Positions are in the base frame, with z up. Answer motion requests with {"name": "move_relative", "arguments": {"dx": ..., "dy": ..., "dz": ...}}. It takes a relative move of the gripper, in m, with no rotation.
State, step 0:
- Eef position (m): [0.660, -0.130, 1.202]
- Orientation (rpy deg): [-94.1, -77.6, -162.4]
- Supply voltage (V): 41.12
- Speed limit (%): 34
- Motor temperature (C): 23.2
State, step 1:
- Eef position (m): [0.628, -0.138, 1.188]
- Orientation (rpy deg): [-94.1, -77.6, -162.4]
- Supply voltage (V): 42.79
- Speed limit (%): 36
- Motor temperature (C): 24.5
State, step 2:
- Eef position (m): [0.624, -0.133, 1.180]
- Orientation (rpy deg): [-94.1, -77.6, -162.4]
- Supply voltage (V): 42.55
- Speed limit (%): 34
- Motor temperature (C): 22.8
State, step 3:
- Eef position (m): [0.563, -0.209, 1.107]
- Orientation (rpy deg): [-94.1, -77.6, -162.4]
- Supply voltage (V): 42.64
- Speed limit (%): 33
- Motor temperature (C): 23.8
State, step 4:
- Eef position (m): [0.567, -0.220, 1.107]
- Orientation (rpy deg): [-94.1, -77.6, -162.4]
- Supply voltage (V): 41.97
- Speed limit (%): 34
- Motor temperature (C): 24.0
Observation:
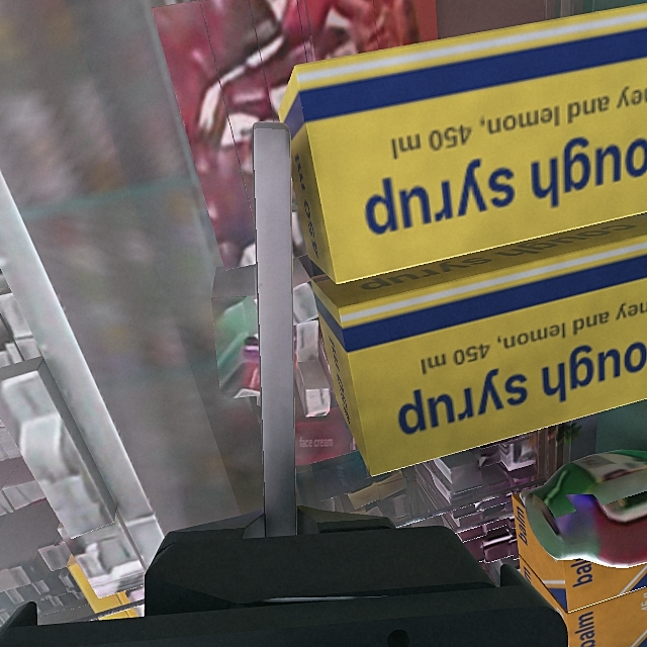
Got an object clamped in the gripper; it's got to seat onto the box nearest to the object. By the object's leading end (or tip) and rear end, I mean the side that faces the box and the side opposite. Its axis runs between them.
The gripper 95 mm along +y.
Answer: {"name": "move_relative", "arguments": {"dx": 0.000, "dy": 0.095, "dz": 0.000}}
